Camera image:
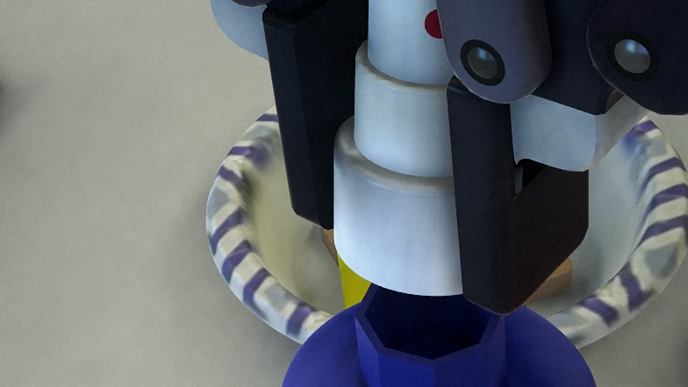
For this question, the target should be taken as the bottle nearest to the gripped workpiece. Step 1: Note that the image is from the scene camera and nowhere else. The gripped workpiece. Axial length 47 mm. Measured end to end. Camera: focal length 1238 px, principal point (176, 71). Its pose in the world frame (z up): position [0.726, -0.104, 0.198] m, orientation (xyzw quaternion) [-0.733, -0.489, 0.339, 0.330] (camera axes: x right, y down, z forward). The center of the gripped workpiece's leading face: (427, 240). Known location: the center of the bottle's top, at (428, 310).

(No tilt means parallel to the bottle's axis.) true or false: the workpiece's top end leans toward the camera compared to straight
false

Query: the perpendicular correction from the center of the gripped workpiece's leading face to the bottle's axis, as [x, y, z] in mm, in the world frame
[1.2, -1.4, 0.0]

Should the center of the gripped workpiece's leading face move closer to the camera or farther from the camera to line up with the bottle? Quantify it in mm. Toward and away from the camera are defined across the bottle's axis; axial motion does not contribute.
2 mm closer

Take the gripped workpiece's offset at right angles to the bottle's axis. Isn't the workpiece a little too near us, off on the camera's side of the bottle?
No

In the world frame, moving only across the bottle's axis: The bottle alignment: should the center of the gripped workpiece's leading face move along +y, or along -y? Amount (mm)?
1 mm -y

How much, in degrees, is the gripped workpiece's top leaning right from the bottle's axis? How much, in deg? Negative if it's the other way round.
5.3

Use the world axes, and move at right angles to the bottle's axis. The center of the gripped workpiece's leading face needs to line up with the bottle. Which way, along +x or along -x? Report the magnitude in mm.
1 mm +x

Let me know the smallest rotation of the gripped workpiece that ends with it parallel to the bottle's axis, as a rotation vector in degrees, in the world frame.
[8, 5, 0]

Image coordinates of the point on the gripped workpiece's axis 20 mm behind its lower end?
(431, 122)

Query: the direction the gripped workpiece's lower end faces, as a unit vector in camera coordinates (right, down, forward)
[0.07, 0.89, 0.46]

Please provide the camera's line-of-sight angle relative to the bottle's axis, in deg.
44.1

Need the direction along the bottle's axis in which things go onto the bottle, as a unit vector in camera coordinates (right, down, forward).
[0.17, 0.82, 0.55]

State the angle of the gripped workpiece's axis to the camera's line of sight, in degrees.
54.9

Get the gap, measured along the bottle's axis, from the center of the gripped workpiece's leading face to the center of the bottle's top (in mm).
13

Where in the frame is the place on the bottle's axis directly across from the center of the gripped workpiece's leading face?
(422, 248)
